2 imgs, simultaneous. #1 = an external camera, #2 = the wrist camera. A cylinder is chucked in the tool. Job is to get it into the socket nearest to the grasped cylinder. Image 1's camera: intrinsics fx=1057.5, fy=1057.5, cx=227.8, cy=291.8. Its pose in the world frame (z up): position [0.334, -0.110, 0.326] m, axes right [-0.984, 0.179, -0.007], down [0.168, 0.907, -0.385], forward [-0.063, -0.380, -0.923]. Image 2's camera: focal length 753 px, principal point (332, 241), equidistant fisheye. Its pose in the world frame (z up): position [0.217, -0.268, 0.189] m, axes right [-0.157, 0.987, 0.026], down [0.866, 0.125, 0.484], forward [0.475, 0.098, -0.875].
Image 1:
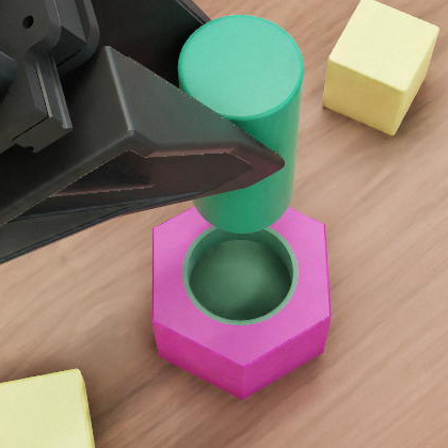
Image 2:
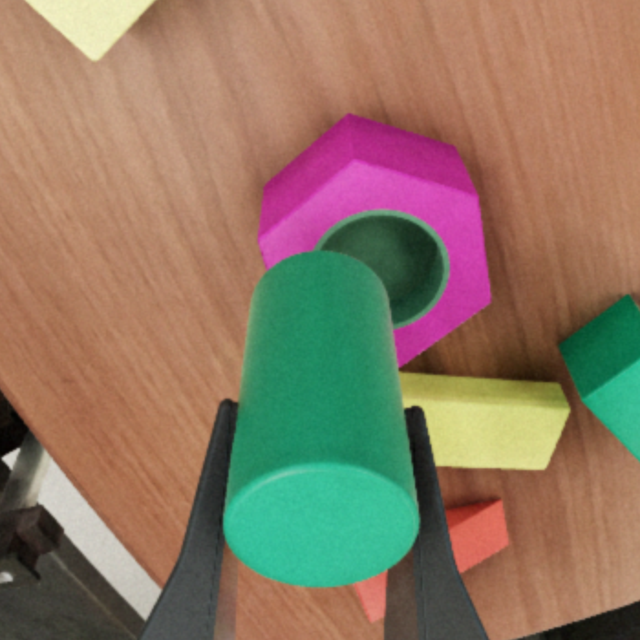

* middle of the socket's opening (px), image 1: (240, 271)
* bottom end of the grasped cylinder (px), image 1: (241, 188)
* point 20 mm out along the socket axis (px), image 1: (240, 243)
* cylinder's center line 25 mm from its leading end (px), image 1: (243, 143)
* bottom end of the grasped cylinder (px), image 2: (319, 309)
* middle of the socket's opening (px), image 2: (379, 273)
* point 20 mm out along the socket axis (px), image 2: (386, 320)
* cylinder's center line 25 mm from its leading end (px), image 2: (320, 383)
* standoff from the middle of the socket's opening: 23.5 mm
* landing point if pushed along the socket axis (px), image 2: (318, 254)
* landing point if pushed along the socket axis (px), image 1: (241, 224)
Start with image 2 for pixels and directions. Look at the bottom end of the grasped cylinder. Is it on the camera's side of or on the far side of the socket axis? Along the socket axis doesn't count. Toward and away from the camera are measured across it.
camera's side
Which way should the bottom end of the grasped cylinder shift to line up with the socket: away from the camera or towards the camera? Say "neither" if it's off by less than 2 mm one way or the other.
away
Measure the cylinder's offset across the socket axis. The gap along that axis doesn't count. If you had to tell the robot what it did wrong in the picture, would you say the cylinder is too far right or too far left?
I'd say it's too far left.
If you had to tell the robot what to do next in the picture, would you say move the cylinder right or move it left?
I'd say move it right.
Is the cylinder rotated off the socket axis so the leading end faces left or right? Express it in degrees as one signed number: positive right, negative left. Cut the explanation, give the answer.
0.0
